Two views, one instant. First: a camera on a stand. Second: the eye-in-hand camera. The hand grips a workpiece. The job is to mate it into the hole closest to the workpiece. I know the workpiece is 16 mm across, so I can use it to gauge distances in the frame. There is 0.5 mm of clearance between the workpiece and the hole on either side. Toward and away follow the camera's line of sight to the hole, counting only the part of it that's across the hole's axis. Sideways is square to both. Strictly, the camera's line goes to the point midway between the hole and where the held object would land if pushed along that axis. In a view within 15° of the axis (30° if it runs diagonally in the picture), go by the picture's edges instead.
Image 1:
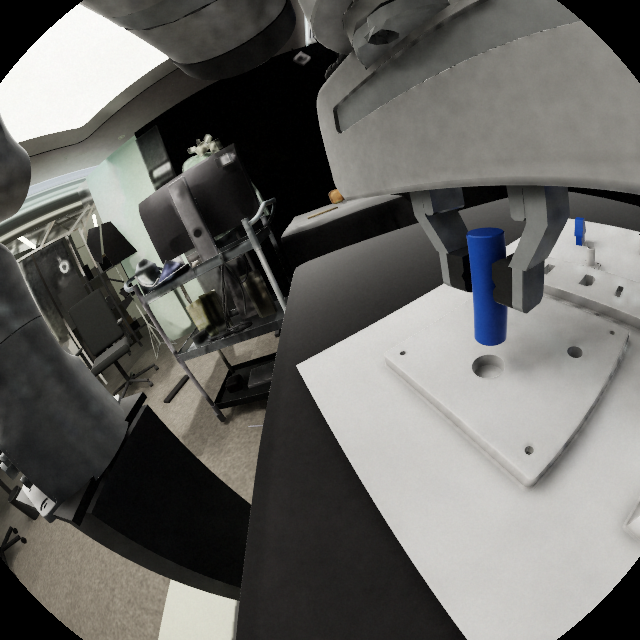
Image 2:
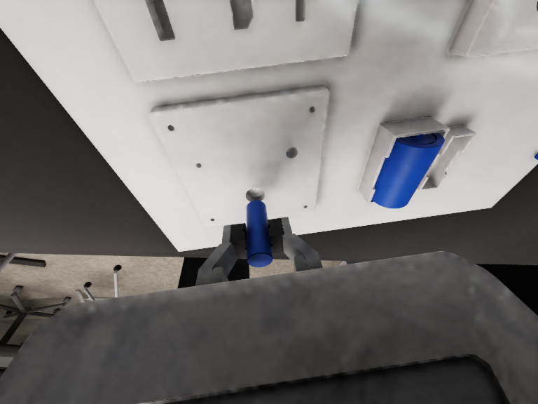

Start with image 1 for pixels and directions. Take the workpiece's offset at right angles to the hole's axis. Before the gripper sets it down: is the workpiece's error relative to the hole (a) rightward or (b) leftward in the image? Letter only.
a
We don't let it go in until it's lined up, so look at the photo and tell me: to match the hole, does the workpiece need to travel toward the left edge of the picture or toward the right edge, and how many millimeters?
Toward the left edge, 1.2 mm
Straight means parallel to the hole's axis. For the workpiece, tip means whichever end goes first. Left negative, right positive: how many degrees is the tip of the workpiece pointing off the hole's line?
-3°
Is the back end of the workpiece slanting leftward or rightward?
It slants rightward.
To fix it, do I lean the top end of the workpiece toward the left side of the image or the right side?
Left side
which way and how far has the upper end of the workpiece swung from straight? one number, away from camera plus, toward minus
+3°
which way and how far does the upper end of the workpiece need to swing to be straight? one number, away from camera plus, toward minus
-3°
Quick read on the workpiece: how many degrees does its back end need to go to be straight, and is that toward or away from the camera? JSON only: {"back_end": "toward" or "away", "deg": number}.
{"back_end": "toward", "deg": 3}
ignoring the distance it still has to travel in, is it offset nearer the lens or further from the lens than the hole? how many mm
further from the lens, 1.8 mm
